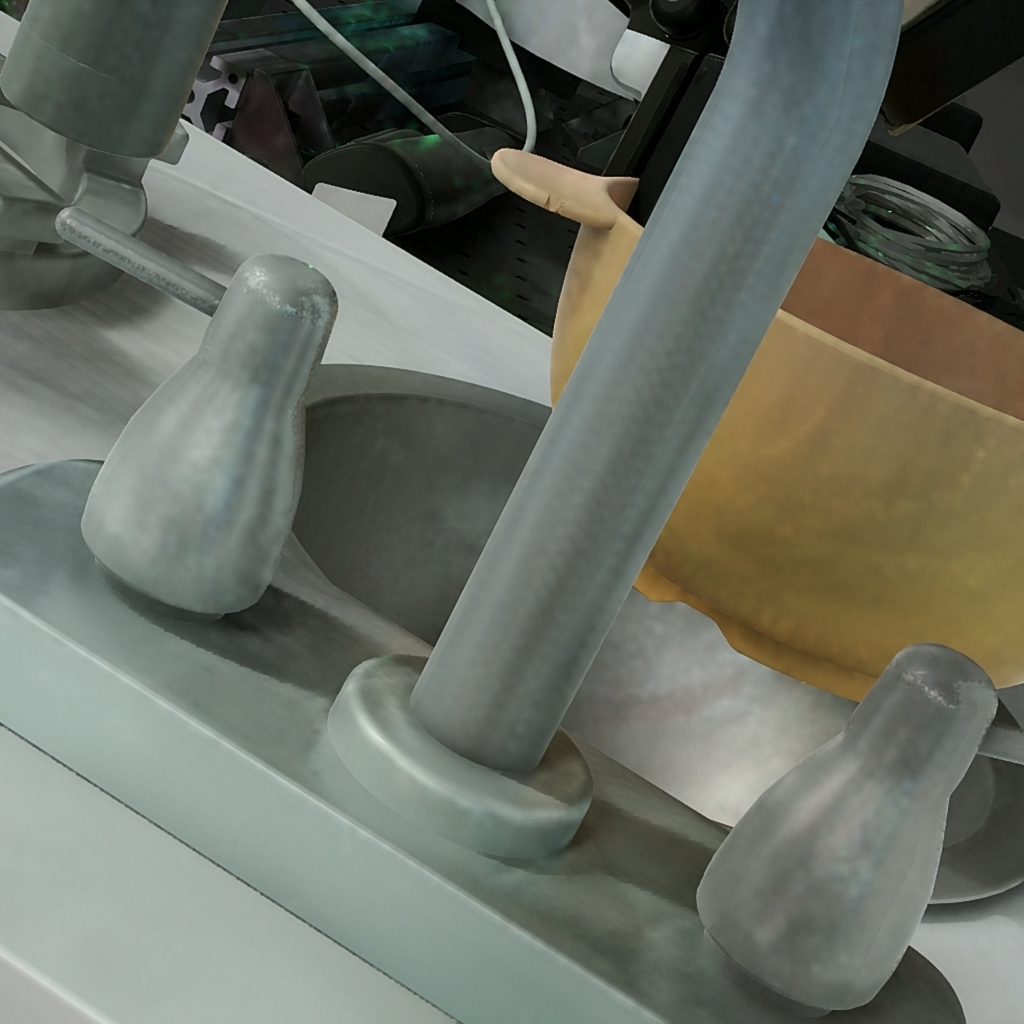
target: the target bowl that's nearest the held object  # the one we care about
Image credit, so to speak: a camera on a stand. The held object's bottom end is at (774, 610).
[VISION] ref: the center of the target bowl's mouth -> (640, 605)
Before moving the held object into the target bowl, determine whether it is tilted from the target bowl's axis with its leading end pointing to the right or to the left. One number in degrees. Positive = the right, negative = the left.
3

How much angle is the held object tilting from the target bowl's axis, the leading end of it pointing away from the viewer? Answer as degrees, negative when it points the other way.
-6

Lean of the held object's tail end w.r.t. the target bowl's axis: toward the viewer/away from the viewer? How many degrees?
Away, 6 deg
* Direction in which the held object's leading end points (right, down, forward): [-0.40, 0.88, 0.26]
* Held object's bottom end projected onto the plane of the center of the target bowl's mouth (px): (746, 658)
